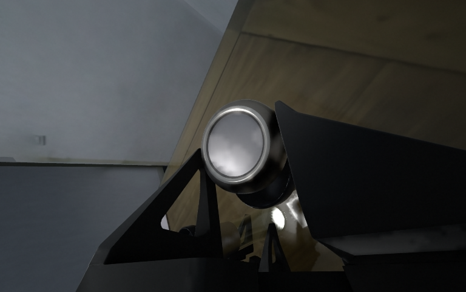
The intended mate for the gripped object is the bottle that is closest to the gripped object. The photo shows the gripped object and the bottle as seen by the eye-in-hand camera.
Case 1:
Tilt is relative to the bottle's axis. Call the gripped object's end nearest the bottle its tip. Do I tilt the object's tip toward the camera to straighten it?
Yes.

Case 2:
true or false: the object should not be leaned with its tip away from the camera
true

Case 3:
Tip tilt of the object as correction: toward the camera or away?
As correction, the tip should be tilted 15° toward the camera.

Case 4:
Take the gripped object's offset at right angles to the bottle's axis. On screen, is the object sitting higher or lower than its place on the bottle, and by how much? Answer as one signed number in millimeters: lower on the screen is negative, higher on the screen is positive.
+14 mm

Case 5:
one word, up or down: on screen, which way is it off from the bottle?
up

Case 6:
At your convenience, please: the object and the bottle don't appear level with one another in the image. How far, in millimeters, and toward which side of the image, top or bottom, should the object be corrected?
Toward the bottom, 14 mm
